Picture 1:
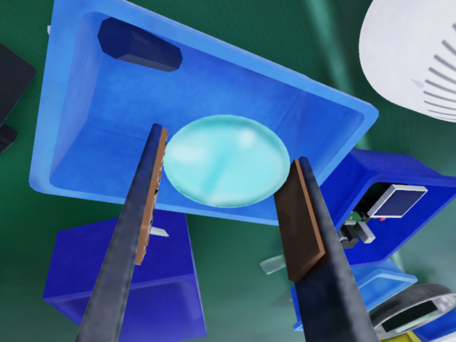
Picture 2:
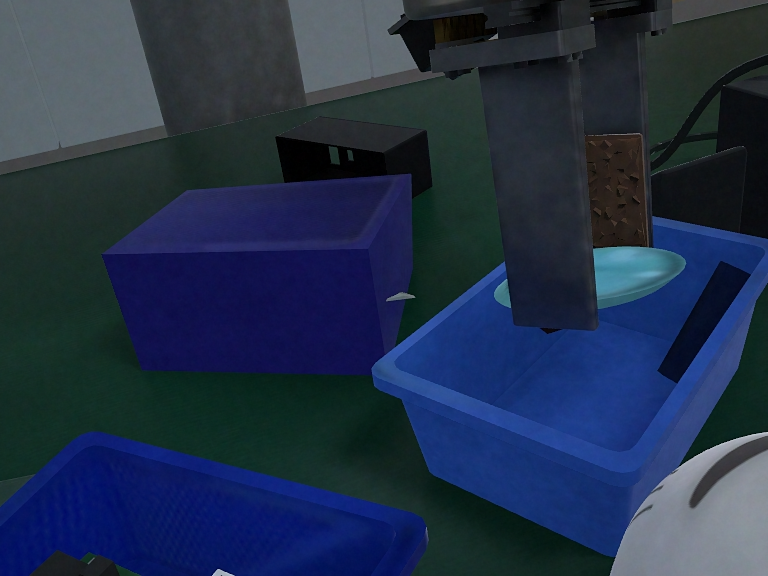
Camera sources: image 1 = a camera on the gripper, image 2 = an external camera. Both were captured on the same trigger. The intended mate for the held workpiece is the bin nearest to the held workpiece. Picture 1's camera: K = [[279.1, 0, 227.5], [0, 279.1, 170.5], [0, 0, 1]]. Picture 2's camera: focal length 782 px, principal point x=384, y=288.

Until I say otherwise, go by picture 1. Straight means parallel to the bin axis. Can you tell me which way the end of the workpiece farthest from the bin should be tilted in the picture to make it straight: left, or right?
Right
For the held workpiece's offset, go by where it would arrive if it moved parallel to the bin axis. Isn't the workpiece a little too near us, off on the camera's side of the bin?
No
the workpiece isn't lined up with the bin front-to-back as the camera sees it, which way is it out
back, away from the camera
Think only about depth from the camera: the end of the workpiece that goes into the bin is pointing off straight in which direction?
Toward the camera
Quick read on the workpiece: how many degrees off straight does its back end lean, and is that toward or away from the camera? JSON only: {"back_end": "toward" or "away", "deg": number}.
{"back_end": "away", "deg": 3}
